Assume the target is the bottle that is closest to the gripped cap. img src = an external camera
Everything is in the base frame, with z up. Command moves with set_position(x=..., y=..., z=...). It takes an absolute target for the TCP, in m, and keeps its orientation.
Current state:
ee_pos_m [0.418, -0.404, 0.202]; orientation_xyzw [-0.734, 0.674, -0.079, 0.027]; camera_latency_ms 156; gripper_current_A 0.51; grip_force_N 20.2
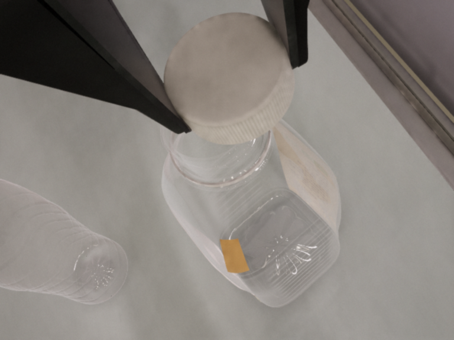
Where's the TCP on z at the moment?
0.202
